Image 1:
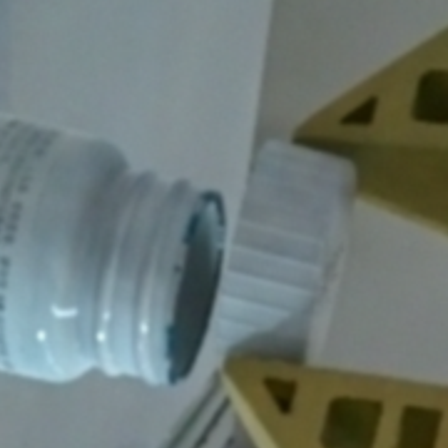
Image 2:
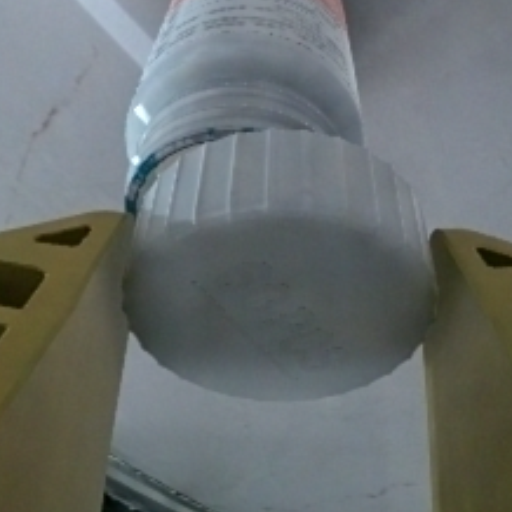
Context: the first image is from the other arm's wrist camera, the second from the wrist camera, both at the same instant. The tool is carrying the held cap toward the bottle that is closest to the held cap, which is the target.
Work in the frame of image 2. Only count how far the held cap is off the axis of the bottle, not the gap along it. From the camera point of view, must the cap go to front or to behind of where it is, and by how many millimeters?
To behind, 3.0 mm
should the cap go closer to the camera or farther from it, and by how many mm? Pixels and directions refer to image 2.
farther from the camera, 3.0 mm
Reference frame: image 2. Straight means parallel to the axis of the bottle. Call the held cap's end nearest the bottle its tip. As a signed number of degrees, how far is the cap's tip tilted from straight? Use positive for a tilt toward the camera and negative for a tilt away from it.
+2°
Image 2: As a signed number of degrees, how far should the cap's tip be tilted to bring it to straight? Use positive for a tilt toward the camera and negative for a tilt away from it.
-2°
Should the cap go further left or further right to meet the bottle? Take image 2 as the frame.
left
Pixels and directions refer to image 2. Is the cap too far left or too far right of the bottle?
right
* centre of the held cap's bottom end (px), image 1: (246, 256)
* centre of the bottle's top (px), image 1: (199, 288)
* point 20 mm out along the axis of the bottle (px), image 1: (310, 315)
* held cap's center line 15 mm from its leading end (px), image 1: (329, 277)
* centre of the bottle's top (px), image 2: (236, 224)
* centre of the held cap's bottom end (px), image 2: (280, 243)
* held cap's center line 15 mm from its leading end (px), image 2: (279, 323)
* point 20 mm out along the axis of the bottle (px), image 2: (225, 320)
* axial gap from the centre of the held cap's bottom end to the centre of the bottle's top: 6.9 mm
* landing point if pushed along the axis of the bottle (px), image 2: (281, 212)
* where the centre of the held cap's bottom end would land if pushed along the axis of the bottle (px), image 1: (207, 247)
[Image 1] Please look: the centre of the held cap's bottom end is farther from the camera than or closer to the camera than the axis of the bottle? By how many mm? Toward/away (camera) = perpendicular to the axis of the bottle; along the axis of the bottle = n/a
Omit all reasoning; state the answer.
closer, 0.1 mm
